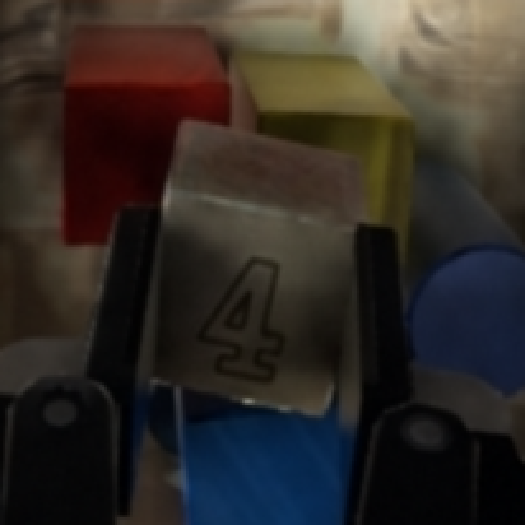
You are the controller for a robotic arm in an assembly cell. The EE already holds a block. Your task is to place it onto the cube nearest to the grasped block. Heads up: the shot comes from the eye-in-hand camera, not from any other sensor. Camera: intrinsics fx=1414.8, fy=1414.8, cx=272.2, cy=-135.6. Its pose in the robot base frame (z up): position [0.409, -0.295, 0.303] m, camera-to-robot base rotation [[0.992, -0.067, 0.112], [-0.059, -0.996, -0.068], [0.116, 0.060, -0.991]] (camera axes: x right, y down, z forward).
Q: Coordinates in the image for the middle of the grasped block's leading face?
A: [252, 221]
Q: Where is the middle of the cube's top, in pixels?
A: [147, 164]
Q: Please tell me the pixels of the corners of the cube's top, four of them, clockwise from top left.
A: [63, 81], [232, 82], [228, 246], [60, 248]
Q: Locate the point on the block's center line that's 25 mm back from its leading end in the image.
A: [249, 296]
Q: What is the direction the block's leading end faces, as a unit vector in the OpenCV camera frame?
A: [0.00, -0.18, 0.98]
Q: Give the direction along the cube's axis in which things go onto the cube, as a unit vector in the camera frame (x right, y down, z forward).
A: [-0.12, -0.06, 0.99]
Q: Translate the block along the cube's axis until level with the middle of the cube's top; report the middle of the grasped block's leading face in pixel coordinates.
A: [240, 185]
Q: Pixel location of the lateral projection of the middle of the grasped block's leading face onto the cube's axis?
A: [150, 199]
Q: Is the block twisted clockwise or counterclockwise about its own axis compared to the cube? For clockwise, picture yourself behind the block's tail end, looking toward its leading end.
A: Clockwise
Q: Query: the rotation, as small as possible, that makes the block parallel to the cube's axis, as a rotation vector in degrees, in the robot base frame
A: [-7, 7, 0]
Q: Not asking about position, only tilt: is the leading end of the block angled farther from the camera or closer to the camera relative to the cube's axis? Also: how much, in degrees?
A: Closer, 5 degrees
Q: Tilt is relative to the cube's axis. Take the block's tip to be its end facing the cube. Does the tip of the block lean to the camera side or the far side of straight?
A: It leans to the camera side, by 5°.
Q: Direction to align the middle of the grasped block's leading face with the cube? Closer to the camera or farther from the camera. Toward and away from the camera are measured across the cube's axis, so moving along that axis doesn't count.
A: Closer
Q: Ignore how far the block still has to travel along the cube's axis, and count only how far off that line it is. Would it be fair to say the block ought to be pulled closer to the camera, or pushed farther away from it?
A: pulled
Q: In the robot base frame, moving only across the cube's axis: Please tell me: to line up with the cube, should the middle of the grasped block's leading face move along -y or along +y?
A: +y
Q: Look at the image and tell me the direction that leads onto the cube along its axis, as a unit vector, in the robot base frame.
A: [0.00, 0.00, -1.00]
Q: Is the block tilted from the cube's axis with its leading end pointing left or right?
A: Right
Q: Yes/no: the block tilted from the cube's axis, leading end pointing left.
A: No
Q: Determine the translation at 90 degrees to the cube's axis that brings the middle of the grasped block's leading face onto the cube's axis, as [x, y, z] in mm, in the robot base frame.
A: [-15.8, 5.1, 0.0]
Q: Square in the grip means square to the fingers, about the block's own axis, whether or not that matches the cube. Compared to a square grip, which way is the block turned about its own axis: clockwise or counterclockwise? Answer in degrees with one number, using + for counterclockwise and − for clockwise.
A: -8
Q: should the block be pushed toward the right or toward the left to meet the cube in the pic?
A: toward the left
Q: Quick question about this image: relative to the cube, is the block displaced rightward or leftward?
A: It's displaced rightward.
